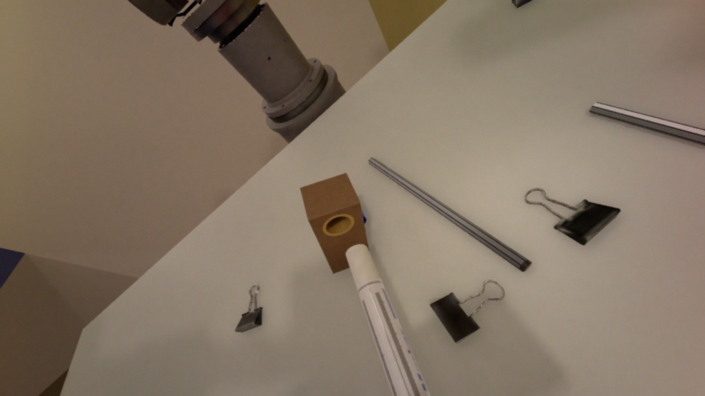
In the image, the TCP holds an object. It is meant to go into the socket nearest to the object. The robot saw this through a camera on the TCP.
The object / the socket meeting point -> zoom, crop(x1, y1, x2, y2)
crop(280, 180, 450, 350)
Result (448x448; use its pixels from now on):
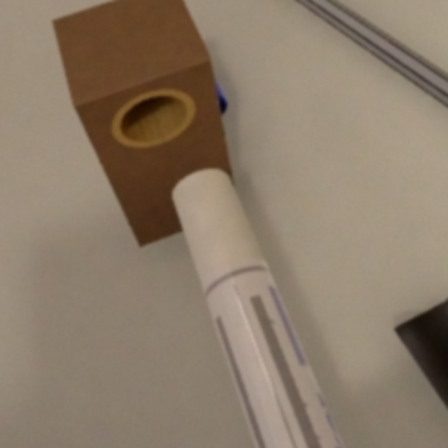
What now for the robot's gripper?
Shift the object 5 mm left. Then guide it straight in.
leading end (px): x=200, y=185
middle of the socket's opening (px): x=154, y=119
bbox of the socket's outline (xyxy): [120, 95, 187, 142]
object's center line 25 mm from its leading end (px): x=236, y=281
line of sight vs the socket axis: 53 degrees
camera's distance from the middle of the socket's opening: 16.8 cm
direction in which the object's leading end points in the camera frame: [-0.30, -0.67, 0.68]
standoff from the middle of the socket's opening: 23 mm
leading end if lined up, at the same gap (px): x=179, y=191
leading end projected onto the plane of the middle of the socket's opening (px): x=172, y=115
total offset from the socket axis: 5 mm
